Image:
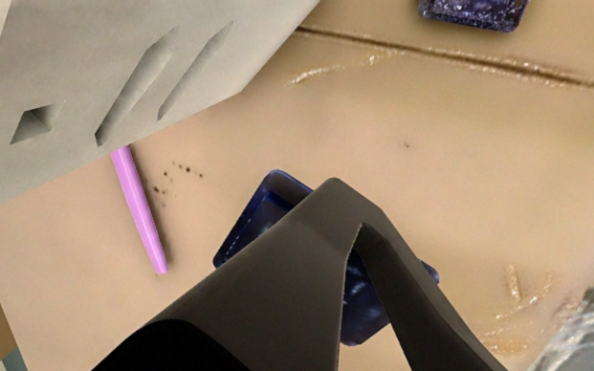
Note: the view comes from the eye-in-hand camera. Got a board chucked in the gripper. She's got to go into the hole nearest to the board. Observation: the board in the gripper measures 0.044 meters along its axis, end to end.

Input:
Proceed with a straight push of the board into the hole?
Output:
No. Swing the board's tail end 15° to the left and 4° further from the camera, pivoting on its leading end. Move the board 2.7 mm to the right. Then slide it straight in.
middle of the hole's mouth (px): (133, 93)
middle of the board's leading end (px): (237, 220)
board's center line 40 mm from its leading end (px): (380, 308)
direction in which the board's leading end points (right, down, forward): [-0.84, -0.53, -0.13]
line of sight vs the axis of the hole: 72°
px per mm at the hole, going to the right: 4.8
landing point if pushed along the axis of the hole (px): (123, 101)
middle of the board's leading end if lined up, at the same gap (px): (246, 211)
